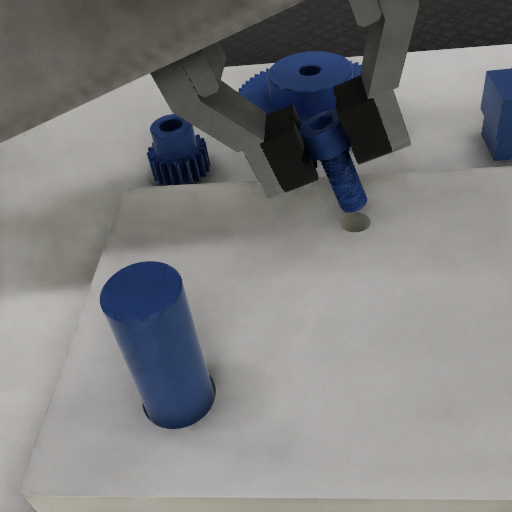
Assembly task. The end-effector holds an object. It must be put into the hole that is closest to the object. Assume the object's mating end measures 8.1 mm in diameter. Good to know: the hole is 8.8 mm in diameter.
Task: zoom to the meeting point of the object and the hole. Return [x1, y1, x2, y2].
[290, 100, 450, 260]
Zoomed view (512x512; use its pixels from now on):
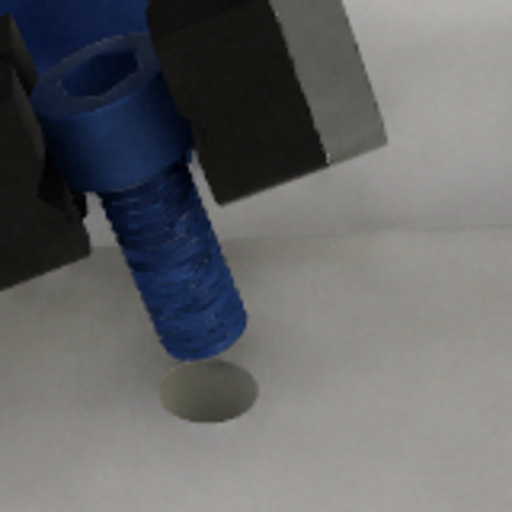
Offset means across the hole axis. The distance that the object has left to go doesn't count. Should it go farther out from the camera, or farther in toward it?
Farther in toward the camera, 2.6 mm.
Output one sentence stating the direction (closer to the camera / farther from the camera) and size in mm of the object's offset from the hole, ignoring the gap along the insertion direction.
The object is 2.6 mm farther from the camera.
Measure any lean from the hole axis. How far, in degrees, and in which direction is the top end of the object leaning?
19° to the left
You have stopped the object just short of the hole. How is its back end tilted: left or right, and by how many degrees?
Left, 19°
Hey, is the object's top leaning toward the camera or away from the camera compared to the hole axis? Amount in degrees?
5 deg away
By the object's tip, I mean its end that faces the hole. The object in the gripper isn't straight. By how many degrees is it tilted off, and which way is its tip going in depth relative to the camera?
5°, tip toward the camera
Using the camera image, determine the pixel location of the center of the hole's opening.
[208, 389]
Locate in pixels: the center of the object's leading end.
[205, 332]
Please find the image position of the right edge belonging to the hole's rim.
[257, 389]
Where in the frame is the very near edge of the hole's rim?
[208, 421]
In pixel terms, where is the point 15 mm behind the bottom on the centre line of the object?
[149, 197]
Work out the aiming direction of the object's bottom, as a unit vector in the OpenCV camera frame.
[0.41, 0.73, 0.54]
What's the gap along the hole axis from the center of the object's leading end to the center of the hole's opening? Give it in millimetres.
4.6 mm
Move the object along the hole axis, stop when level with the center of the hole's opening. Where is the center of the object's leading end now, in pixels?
[205, 371]
